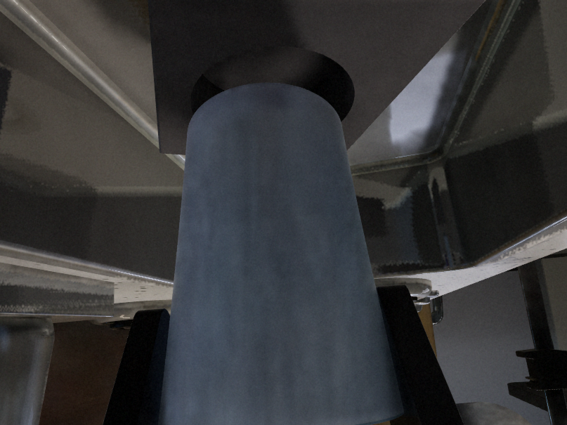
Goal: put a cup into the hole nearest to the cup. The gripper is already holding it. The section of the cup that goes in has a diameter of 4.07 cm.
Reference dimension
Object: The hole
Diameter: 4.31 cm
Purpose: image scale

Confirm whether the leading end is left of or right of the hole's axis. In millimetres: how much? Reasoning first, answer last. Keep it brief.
Leading end at (265, 137), hole at (273, 108)
Gap along the axis ≈ 10.1 mm
Pushed straight in, it lands at (263, 102)
Its miss has a component of 9.8 px left
Scale that way ≈ 3.78 px/mm
Offset = 9.8 / 3.78 = 2.6 mm
Answer: Left, 2.6 mm
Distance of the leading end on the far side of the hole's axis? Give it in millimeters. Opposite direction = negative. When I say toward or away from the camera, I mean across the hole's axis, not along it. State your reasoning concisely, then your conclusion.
Leading end at (265, 137), hole at (273, 108)
Gap along the axis ≈ 10.1 mm
Pushed straight in, it lands at (263, 102)
Its miss has a component of 6.7 px closer to the camera
Scale that way ≈ 2.33 px/mm
Offset = 6.7 / 2.33 = 2.9 mm
Answer: -2.9
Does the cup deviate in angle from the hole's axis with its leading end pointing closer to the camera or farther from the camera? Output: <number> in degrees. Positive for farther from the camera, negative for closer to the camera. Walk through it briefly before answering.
If it were straight, the cup would be seen about 60° from end-on
It's seen about 54° from end-on
Its tail end leans 60 - 54 = 6° closer to the camera, so its leading end points farther from the camera
Answer: 6
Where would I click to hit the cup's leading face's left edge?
(189, 142)
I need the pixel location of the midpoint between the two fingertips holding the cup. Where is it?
(273, 306)
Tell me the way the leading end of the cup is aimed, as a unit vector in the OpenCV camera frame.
[-0.06, -0.96, 0.27]
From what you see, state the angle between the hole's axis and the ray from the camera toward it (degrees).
56°
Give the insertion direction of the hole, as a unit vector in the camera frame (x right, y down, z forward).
[-0.07, -0.98, 0.17]
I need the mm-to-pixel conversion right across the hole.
3.7
